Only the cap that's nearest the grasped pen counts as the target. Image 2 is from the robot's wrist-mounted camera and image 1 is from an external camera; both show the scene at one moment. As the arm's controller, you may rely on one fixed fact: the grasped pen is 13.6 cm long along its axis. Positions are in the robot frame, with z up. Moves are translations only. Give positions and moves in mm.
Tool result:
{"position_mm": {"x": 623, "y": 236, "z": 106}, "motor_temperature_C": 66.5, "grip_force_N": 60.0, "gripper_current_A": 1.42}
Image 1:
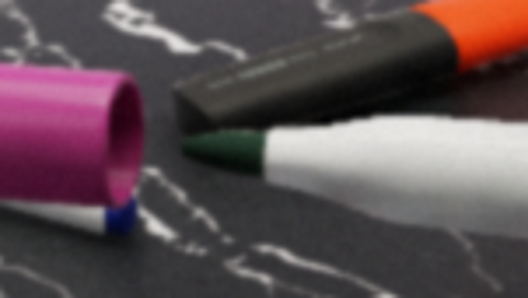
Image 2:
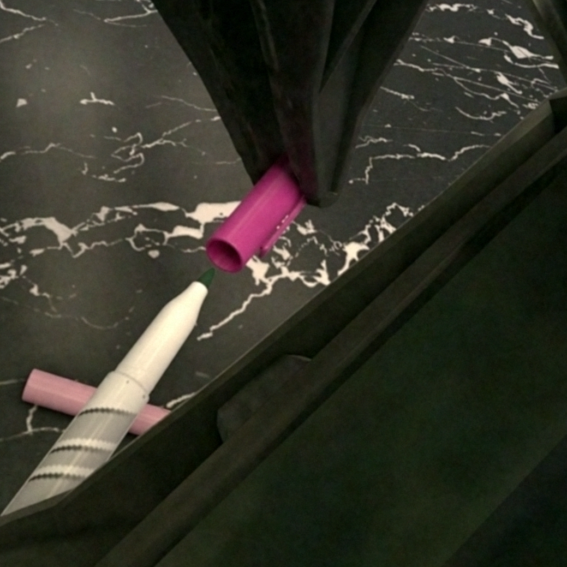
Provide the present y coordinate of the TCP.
236
